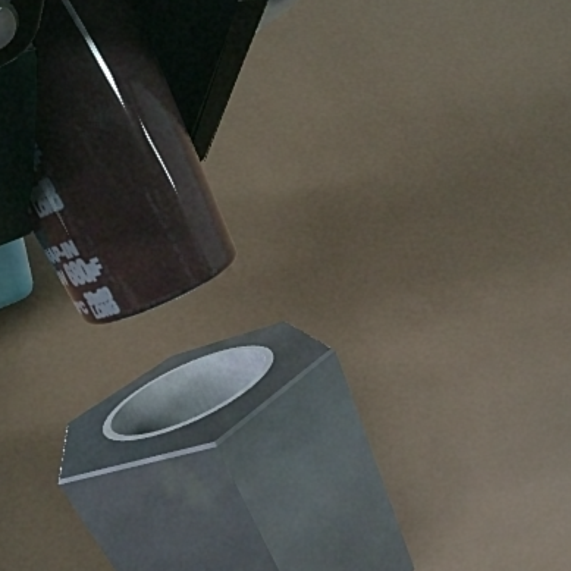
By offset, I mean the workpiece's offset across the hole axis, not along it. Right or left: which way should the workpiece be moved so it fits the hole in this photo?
left
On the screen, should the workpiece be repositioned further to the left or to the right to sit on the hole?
It should be repositioned further to the left.
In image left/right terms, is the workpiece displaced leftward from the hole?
No
